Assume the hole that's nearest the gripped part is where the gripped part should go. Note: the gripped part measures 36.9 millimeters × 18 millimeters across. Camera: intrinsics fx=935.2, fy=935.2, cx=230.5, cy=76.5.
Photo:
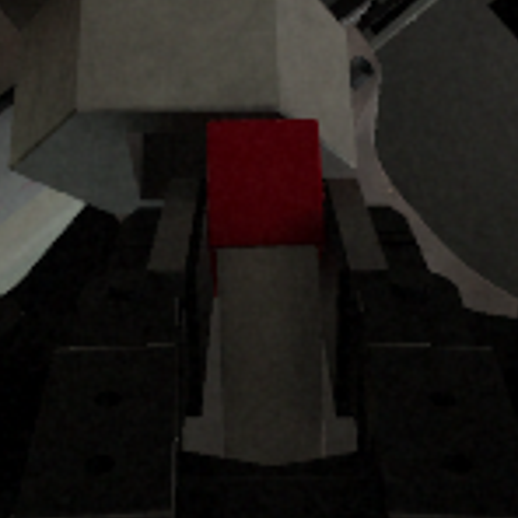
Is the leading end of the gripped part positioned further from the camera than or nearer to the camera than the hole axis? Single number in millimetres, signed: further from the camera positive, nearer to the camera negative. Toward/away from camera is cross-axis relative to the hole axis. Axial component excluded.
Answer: -13.3

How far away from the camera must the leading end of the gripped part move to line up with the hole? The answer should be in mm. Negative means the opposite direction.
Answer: 13.3

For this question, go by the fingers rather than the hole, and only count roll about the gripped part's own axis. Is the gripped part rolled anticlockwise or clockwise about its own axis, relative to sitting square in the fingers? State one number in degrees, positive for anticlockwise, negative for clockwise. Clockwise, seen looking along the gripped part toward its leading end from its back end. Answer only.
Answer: -1

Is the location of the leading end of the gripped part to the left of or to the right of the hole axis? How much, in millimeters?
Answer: Right, 14.3 mm

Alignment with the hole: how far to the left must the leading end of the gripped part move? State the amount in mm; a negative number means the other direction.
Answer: 14.3

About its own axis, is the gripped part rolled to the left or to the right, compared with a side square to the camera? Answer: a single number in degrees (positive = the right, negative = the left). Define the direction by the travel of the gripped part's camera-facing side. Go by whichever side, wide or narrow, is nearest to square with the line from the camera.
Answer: 2

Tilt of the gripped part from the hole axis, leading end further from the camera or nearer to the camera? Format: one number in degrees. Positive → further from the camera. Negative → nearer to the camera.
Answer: 1

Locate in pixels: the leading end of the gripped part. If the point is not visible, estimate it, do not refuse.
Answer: (260, 159)

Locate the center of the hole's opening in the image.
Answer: (182, 169)

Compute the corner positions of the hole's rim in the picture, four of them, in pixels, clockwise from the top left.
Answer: (124, 133), (234, 132), (230, 199), (140, 200)

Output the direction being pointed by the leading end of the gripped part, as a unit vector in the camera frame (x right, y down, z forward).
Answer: [-0.02, -0.90, 0.43]

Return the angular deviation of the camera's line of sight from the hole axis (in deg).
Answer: 70°

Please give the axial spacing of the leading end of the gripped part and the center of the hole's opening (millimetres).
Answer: 2.9 mm

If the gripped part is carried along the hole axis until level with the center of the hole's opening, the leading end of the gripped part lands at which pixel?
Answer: (259, 143)

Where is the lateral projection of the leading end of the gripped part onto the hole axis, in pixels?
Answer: (182, 184)

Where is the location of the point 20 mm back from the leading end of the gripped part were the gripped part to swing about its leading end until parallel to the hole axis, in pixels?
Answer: (263, 271)

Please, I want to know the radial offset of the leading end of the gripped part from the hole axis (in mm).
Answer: 19.5 mm
